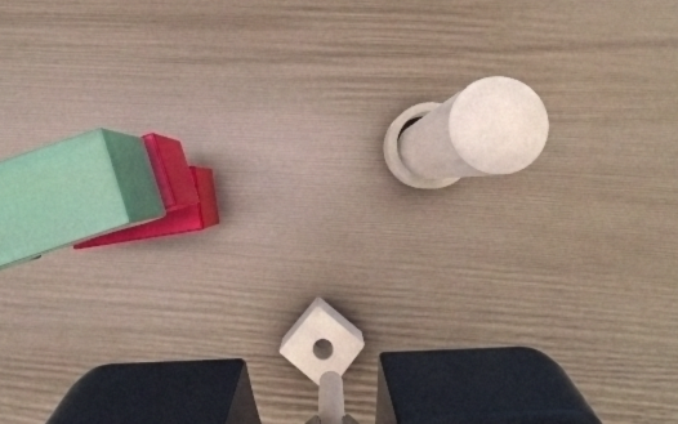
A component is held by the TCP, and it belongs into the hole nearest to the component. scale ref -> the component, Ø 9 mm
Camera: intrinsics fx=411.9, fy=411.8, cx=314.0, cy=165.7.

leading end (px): [330, 381]
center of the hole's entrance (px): [323, 349]
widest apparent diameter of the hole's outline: 21 px
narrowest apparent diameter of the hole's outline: 20 px
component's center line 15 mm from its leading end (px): [331, 407]
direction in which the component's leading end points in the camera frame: [0.02, -0.11, 0.99]
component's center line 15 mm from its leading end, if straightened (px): [331, 401]
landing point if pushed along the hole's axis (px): [330, 347]
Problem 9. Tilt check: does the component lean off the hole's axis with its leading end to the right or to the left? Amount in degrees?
0.4 deg left
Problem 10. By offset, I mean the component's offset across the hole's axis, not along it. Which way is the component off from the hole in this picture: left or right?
right
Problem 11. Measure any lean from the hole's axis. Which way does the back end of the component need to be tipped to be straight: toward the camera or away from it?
The back end needs to be tipped toward the camera.
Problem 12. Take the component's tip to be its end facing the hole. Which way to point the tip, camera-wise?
Away from the camera.
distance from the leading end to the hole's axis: 3.4 mm
